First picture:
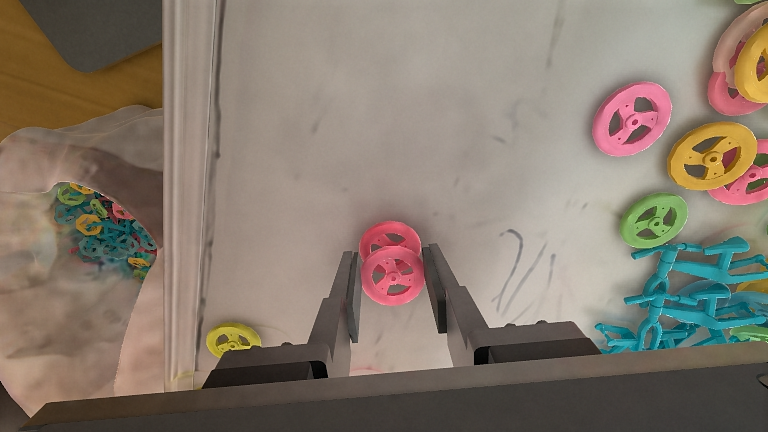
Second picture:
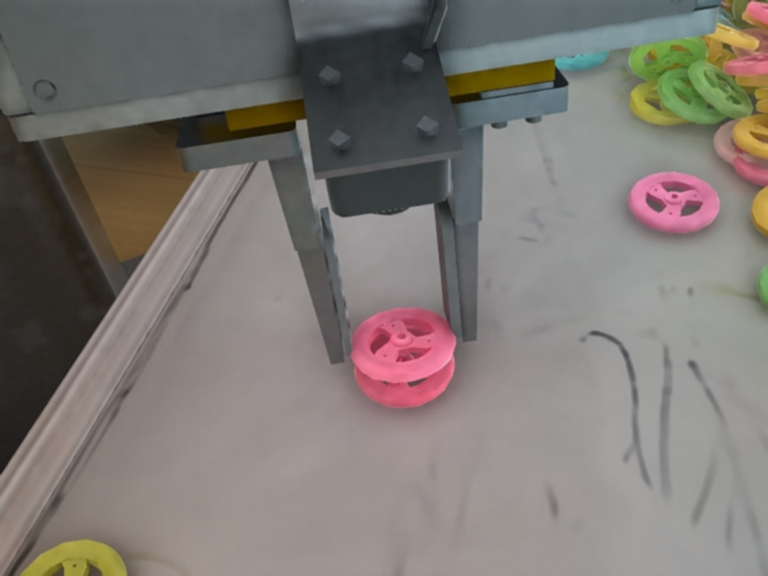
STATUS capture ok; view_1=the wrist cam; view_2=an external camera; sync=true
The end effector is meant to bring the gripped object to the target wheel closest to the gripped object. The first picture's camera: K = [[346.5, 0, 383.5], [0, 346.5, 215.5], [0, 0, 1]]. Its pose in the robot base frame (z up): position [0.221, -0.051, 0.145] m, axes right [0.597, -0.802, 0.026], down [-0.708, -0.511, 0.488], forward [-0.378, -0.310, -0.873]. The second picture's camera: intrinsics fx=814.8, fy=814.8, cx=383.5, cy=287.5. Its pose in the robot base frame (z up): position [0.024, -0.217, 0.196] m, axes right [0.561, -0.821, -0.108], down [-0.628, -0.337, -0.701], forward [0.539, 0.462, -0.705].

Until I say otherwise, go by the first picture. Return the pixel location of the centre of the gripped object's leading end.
(392, 273)
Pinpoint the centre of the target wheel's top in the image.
(390, 251)
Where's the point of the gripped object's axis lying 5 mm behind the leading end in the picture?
(393, 278)
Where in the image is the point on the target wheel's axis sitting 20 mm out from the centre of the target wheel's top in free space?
(392, 277)
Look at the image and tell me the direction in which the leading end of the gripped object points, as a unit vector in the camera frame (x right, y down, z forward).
[-0.02, -0.34, 0.94]
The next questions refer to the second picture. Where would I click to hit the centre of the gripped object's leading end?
(403, 349)
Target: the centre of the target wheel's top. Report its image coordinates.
(403, 360)
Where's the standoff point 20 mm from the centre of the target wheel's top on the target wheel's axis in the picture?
(396, 315)
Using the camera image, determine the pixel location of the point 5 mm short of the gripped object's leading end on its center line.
(401, 336)
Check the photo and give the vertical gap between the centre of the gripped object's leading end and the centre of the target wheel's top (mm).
10.7
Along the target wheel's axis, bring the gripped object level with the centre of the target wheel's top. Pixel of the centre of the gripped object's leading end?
(406, 373)
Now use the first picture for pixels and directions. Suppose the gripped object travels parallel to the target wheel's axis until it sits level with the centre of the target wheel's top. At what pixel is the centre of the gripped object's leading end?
(391, 259)
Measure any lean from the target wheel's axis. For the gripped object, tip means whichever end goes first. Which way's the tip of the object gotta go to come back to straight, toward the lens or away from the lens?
Toward
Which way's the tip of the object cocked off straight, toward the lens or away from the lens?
Away
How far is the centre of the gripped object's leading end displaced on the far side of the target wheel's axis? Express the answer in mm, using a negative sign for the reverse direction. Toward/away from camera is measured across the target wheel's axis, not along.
+5.1
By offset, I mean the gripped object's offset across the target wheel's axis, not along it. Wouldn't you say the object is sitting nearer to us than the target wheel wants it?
No
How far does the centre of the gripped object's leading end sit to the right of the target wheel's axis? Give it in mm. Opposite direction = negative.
+0.4
